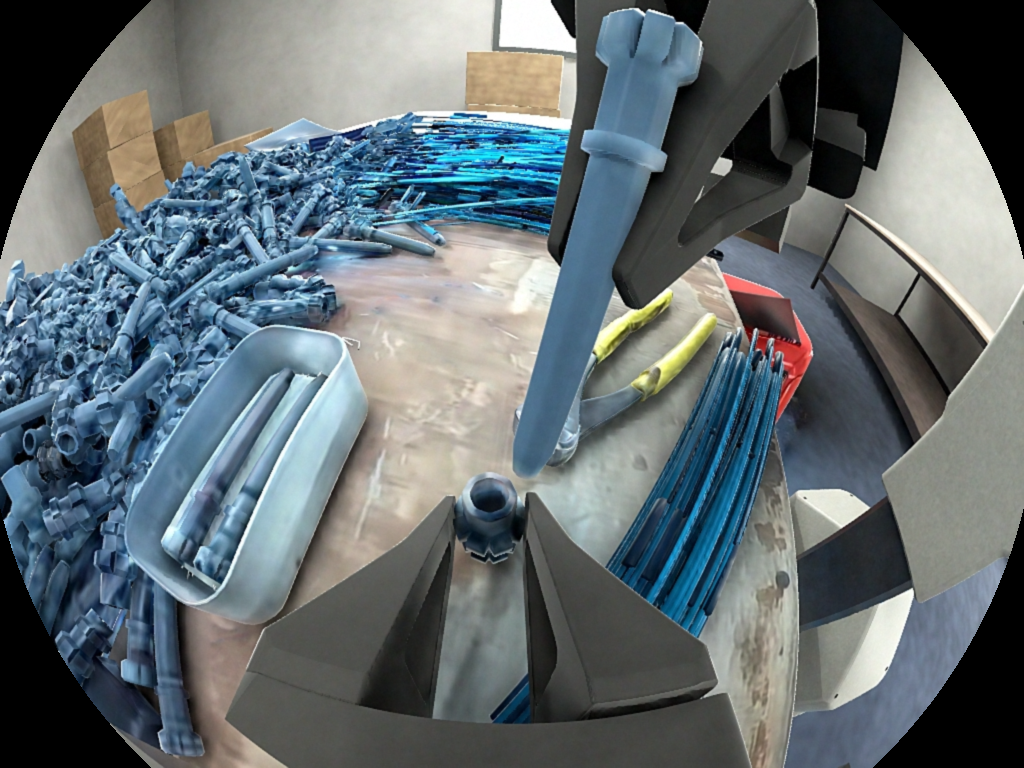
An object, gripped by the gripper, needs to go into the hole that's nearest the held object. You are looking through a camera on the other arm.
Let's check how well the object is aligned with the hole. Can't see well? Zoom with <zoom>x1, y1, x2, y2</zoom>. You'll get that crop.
<zoom>430, 330, 630, 530</zoom>
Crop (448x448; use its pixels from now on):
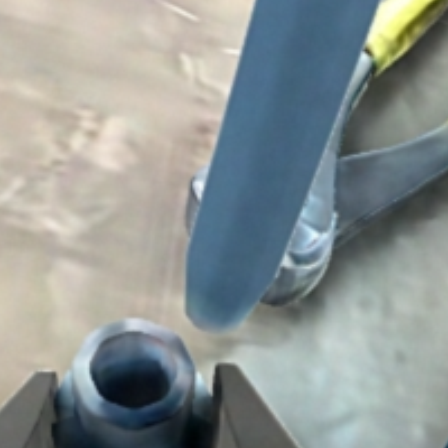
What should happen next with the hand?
Swing the object's top 7 deg left and 14 deg towards the camera, pivoting on its bottom. Move the object 8.6 mm left and 4.1 mm towards the camera. Then push it straight in.
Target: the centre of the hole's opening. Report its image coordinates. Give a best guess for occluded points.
(133, 369)
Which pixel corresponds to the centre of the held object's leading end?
(213, 312)
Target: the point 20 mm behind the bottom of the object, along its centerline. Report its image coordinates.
(260, 175)
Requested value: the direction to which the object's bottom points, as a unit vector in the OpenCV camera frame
[-0.21, 0.82, 0.54]
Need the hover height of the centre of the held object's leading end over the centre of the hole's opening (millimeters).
8.7
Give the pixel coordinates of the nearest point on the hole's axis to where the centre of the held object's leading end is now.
(134, 335)
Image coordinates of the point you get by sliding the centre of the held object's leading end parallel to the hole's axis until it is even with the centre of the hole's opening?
(207, 346)
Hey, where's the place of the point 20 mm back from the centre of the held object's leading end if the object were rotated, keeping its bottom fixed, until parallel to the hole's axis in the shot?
(232, 207)
